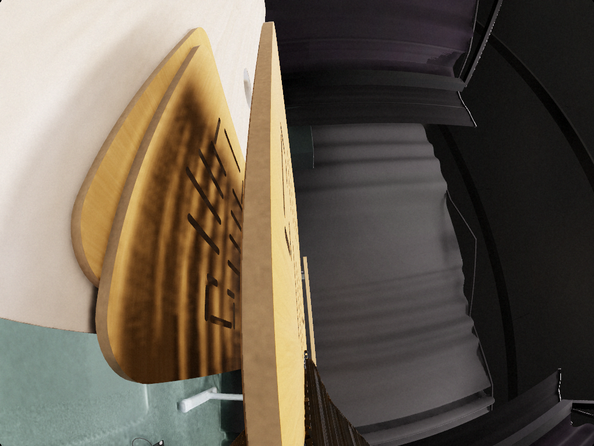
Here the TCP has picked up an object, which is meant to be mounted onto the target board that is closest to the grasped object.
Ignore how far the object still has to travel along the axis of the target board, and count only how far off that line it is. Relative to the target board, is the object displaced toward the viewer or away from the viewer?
Toward the viewer
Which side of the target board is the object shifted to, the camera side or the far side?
The camera side, 16.5 mm.
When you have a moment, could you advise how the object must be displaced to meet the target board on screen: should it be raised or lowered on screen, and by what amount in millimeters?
Raised, 11.2 mm
